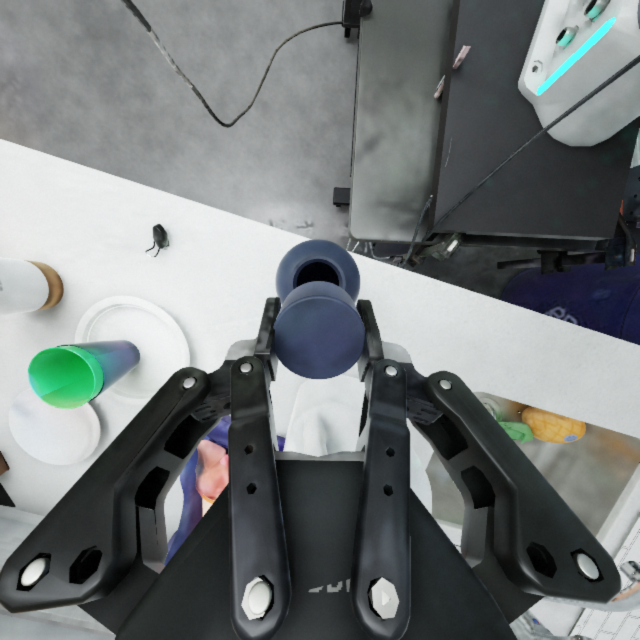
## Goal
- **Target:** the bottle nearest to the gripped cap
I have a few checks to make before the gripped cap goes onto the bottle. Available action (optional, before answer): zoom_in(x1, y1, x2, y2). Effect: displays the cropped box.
zoom_in(230, 240, 400, 410)
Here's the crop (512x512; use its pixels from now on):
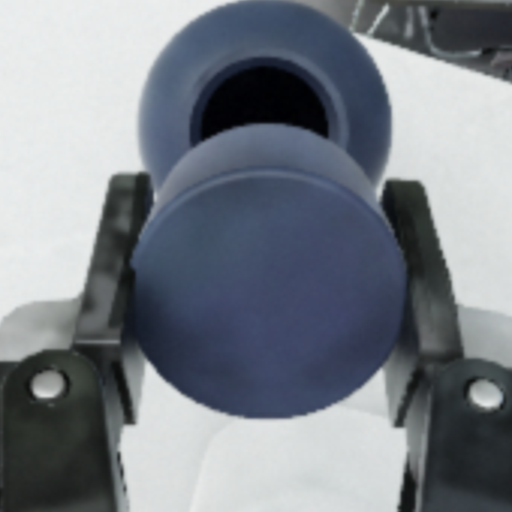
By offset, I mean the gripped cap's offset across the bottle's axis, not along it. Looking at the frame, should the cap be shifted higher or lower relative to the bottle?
Higher
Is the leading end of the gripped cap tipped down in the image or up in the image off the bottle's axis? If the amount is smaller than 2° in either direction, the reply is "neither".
up
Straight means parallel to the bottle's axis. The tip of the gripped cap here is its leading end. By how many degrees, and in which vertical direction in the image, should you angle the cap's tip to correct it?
13.0° down
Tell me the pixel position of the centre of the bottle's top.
[264, 133]
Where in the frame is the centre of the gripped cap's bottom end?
[267, 234]
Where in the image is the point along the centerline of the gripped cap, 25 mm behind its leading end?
[267, 296]
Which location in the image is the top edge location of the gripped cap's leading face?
[267, 121]
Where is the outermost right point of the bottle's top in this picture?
[349, 133]
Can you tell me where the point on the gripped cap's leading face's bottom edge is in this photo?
[267, 334]
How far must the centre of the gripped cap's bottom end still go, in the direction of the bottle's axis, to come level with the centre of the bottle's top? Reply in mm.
Unclear from nearly end-on: probably 17 to 33 mm. A look from the side would settle it.
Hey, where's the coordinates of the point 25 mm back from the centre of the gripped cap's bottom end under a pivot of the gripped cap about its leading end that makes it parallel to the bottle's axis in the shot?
[267, 260]
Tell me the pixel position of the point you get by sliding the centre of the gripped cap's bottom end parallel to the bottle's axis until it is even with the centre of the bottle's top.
[267, 217]
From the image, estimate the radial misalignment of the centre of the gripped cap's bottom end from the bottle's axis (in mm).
18.2 mm
